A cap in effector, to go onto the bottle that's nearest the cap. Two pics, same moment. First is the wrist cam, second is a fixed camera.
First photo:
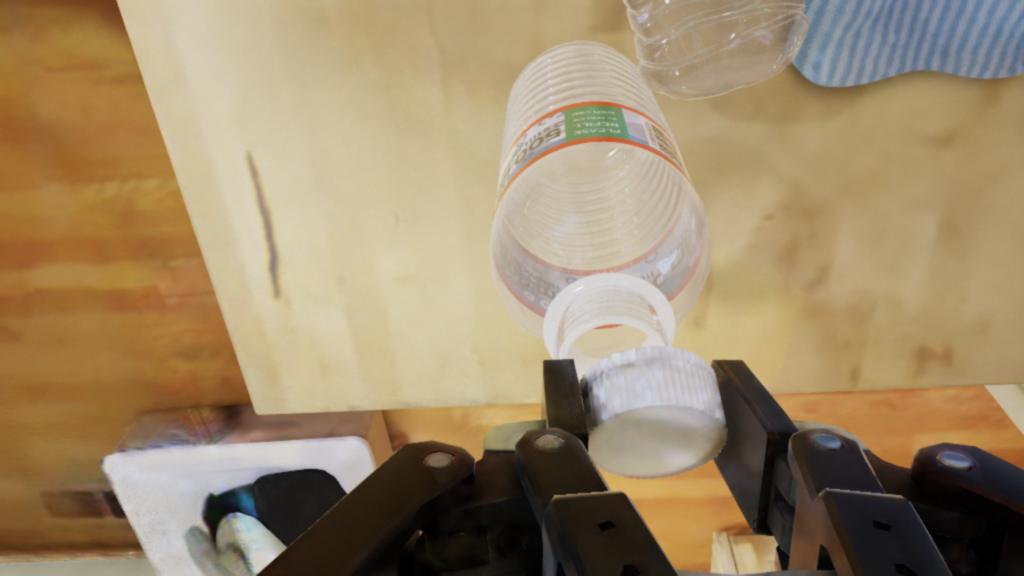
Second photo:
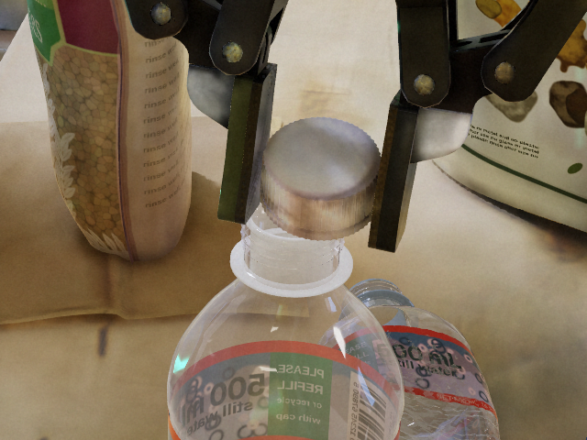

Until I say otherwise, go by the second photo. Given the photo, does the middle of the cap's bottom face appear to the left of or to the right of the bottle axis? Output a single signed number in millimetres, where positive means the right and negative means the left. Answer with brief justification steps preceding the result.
Leading end at (319, 197), bottle at (293, 215)
Gap along the axis ≈ 7.0 mm
Pushed straight on, it lands at (318, 220)
Its miss has a component of 24.9 px to the right
Scale that way ≈ 3.9 px/mm
Offset = 24.9 / 3.9 = 6.4 mm
Final answer: 6.4
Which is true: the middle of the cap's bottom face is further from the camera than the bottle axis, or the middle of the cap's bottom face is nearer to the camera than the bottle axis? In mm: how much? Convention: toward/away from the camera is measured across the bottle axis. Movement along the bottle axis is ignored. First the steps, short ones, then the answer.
The second photo: leading end at (319, 197), bottle at (293, 215)
The first photo: leading end at (645, 387), bottle at (613, 364)
Let g be the gap along the axis, d the offset away from the second photo's camera, and s the offset to the right in the second photo
s ≈ 6.4 mm
In the second photo it looks 4.8 mm out along the axis: 0.85 g + 0.53 d = 4.8
In the first photo it looks 5.7 mm out along the axis: 0.6 g - 0.8 d - 0.01 s = 5.7
Solving: g = 6.9 mm, d = -2.0 mm
Final answer: nearer, 2.0 mm
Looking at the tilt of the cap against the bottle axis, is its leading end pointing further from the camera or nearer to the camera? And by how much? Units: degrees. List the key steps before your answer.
Leading end at (319, 197)
10 mm back along its center line: (321, 170)
If it were straight, that would be at (321, 163)
The difference has a component of 5.6 px nearer to the camera
At about 2.02 px/mm, that's 5.6 / 2.02 = 2.8 mm
Its back end leans asin(2.8 / 10) = 16° that way, so its leading end points further from the camera
Final answer: further, 16°
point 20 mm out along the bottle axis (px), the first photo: (620, 423)
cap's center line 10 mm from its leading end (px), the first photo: (652, 426)
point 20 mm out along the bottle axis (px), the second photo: (296, 147)
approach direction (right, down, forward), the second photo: [-0.04, 0.85, 0.53]
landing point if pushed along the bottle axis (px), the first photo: (642, 368)
